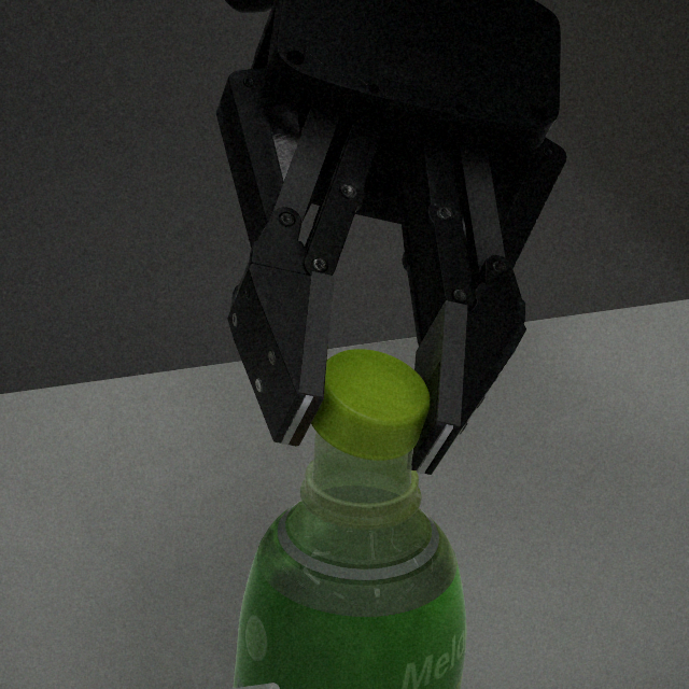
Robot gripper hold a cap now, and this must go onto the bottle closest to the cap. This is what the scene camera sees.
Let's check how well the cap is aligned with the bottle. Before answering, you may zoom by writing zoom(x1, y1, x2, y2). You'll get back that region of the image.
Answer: zoom(220, 330, 440, 550)
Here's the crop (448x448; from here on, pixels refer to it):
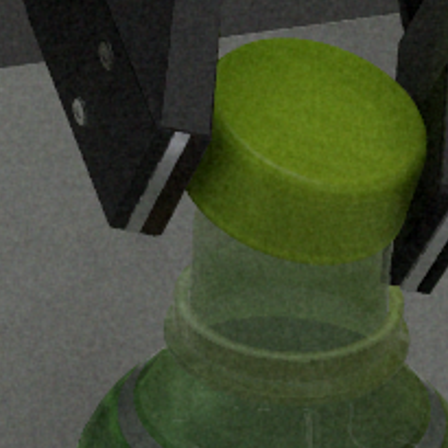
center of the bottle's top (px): (293, 226)
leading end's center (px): (292, 182)
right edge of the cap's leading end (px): (406, 209)
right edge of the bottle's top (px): (395, 233)
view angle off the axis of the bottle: 59°
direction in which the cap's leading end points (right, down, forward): [-0.26, 0.75, 0.61]
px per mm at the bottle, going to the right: 7.9
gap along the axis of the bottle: 6.5 mm
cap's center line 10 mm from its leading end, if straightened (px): (296, 113)
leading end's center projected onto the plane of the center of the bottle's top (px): (289, 226)

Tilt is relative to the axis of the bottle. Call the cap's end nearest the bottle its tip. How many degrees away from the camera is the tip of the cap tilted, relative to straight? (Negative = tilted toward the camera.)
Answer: 10°

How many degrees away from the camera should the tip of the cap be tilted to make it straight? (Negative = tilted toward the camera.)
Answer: -10°

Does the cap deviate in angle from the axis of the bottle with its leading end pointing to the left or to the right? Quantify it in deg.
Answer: 13° left

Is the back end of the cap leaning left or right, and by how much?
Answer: Right, 13°

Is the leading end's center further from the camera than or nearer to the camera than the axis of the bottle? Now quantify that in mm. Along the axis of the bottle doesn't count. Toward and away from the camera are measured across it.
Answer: 0.0 mm

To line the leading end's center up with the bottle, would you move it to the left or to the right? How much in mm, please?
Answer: 0.5 mm right
